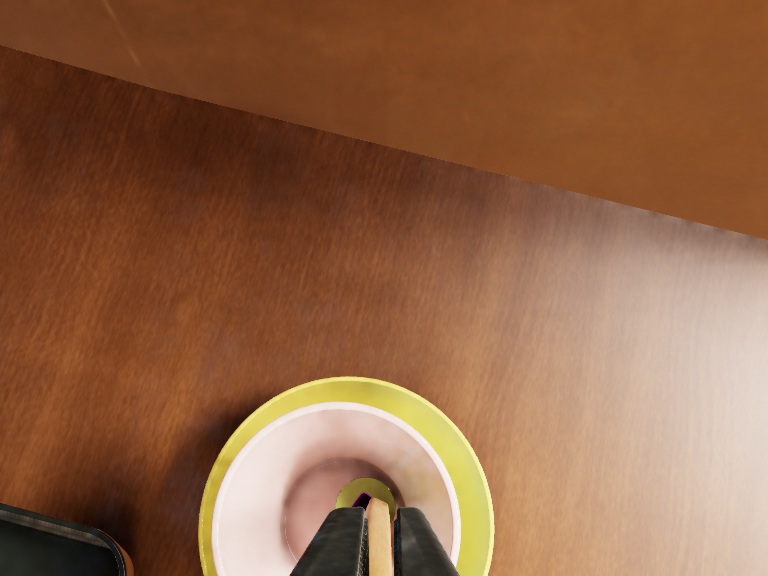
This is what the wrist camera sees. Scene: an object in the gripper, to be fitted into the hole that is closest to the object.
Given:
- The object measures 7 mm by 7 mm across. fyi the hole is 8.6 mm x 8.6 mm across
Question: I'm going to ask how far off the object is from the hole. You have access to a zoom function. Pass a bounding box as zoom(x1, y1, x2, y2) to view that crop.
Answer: zoom(310, 470, 410, 570)
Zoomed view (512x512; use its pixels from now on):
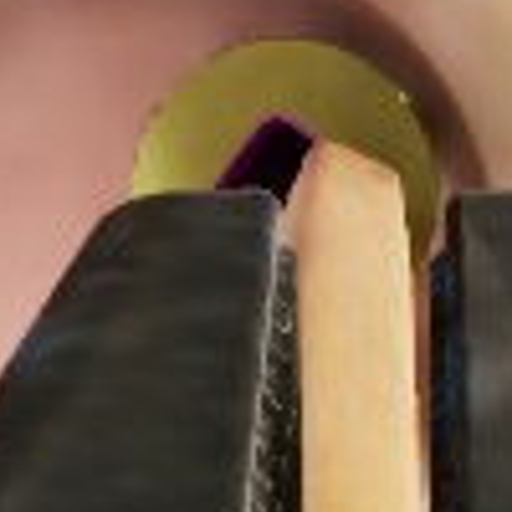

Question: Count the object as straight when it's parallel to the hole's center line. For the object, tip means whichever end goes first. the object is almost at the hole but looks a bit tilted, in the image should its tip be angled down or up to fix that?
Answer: its tip should be angled down.

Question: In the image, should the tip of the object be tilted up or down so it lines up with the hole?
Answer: down

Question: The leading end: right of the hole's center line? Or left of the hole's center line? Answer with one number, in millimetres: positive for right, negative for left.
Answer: +4.1

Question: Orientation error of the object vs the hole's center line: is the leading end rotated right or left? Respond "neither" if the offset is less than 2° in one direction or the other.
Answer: neither

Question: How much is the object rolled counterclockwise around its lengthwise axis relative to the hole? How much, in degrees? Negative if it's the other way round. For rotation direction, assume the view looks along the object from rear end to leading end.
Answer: +14

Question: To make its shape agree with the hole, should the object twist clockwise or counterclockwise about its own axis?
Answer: Clockwise
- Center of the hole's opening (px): (283, 195)
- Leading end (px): (341, 199)
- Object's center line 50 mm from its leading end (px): (336, 254)
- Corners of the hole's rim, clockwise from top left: (272, 108), (367, 183), (294, 283), (198, 207)
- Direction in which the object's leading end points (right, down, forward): [0.00, 0.22, 0.98]

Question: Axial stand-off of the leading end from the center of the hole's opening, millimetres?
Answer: Can't tell exactly when looking along the axis: roughly 0 to 28 mm. A look from the side would settle it.
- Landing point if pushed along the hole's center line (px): (341, 199)
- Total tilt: 4°
